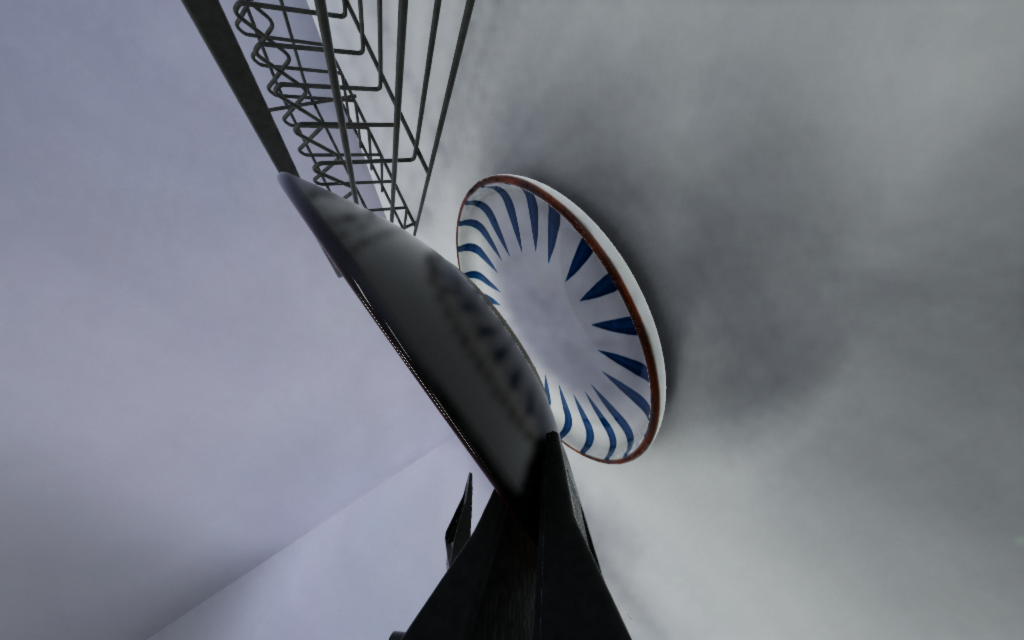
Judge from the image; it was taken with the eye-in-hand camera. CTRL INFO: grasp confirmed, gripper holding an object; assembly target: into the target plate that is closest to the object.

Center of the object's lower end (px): (484, 340)
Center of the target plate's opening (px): (525, 332)
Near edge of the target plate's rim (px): (616, 288)
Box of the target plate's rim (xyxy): [457, 185, 649, 460]
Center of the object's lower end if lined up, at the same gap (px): (476, 358)
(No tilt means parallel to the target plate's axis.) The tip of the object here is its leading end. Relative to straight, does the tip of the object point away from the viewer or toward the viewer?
toward
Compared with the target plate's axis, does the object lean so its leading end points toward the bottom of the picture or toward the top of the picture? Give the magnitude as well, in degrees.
Up, 8 deg
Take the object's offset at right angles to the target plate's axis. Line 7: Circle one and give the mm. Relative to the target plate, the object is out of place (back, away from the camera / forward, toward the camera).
Forward, toward the camera, 32.9 mm
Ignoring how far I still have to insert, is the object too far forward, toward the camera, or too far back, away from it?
It's too far forward.
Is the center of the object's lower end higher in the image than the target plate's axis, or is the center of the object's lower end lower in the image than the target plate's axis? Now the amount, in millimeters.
Higher, 7.0 mm
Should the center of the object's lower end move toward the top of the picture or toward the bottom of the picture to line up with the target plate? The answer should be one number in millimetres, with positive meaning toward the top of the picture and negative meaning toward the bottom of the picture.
-7.0
